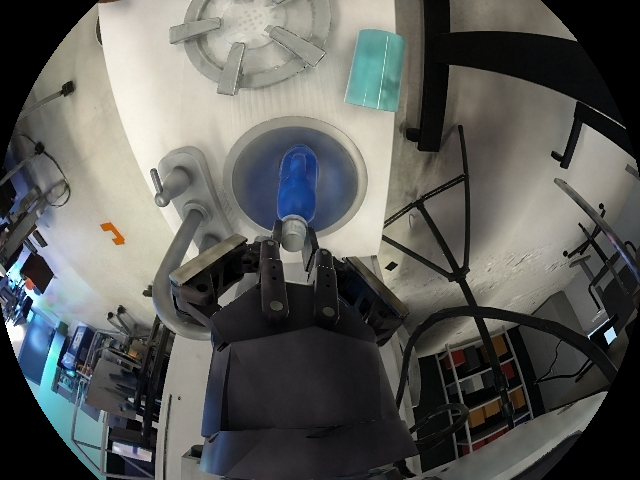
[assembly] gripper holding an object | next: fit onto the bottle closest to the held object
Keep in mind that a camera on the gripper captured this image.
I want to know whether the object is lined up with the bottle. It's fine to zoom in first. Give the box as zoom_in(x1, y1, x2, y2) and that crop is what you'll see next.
zoom_in(240, 180, 340, 280)
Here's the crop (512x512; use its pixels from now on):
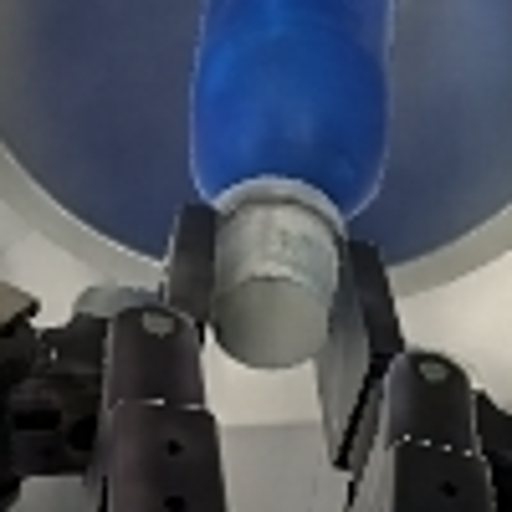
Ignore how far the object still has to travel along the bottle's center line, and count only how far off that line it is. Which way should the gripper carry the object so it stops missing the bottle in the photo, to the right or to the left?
It should carry it to the right.
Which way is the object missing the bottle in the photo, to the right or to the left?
It's missing it to the left.
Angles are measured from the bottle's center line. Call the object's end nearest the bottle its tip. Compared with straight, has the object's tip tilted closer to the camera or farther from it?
Farther from the camera.
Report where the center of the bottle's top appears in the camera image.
(287, 179)
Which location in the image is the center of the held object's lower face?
(272, 239)
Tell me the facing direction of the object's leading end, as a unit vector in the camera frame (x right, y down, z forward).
[-0.09, -0.59, 0.80]
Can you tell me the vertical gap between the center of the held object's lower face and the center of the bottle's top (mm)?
17.2 mm
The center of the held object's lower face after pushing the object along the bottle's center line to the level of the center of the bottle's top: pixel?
(276, 179)
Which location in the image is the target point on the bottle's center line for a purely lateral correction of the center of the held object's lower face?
(283, 239)
